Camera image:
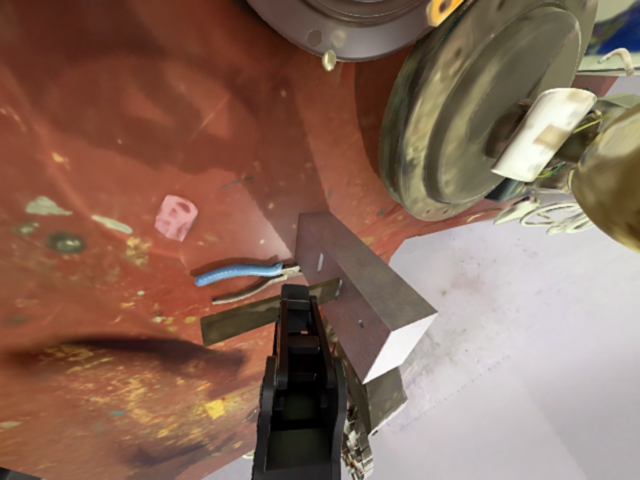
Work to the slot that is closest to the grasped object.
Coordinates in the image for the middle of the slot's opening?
x=337, y=289
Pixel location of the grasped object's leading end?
x=336, y=289
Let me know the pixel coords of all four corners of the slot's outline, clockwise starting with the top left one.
x=338, y=276, x=342, y=281, x=336, y=301, x=333, y=296
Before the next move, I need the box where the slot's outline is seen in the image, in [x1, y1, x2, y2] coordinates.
[333, 276, 342, 301]
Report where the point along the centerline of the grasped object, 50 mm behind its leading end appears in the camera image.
x=279, y=307
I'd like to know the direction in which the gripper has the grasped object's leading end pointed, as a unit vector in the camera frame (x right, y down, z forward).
[0.83, -0.12, 0.55]
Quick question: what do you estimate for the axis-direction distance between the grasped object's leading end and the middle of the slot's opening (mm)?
3 mm
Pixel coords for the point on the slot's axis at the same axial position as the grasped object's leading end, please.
x=334, y=290
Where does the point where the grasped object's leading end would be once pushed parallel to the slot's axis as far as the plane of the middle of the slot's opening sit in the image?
x=339, y=288
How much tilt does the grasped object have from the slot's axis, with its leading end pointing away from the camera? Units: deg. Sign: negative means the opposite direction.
7
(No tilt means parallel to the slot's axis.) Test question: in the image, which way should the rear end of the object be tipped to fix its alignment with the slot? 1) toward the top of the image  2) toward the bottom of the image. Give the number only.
1
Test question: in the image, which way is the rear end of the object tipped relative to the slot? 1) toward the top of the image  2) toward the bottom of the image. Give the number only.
2
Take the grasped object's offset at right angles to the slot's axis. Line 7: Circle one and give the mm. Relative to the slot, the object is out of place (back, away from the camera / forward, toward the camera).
Forward, toward the camera, 3 mm
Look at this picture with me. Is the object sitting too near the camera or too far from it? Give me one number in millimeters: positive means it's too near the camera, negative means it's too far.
+3 mm
